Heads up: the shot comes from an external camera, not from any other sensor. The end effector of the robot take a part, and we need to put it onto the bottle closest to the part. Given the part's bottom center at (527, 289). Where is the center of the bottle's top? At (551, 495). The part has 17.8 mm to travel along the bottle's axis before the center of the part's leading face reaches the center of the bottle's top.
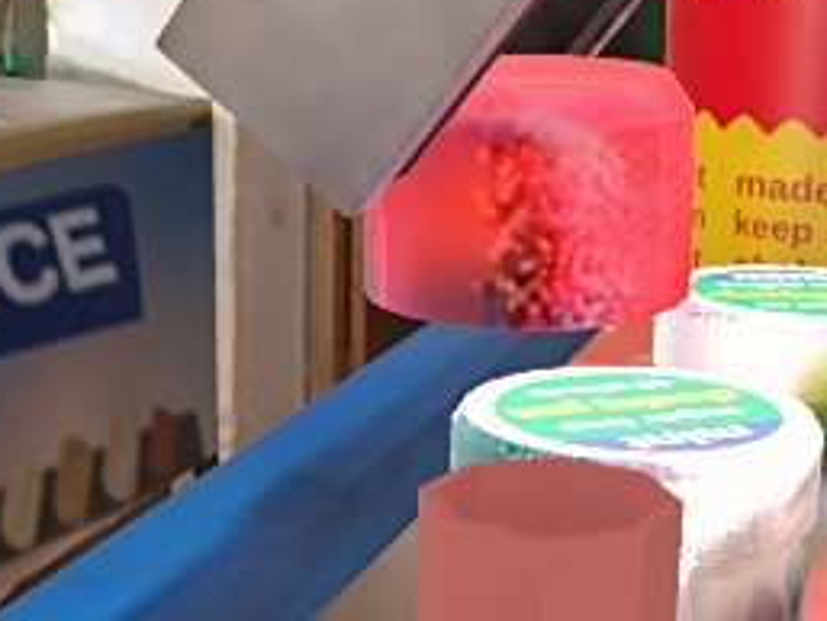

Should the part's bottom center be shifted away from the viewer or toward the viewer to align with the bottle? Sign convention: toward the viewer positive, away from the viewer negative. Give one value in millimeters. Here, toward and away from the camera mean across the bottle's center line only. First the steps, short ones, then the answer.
Bottom at (527, 289), bottle at (551, 495)
Gap along the axis ≈ 17.8 mm
Pushed straight on, it lands at (522, 480)
Its miss has a component of 13.9 px away from the viewer
Scale that way ≈ 3.45 px/mm
Offset = 13.9 / 3.45 = 4.0 mm
Answer: 4.0
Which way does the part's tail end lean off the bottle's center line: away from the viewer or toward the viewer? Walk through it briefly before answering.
If it were straight, the part would be seen about 79° from end-on
It's seen about 75° from end-on
Its tail end leans 79 - 75 = 4° toward the viewer, so its bottom points away from the viewer
Answer: toward
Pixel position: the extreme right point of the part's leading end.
(690, 291)
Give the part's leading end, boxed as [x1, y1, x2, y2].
[365, 251, 690, 335]
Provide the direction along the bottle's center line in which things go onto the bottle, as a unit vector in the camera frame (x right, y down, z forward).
[0.01, 0.97, 0.24]
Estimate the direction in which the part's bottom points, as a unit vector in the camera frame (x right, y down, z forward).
[0.03, 0.95, 0.30]
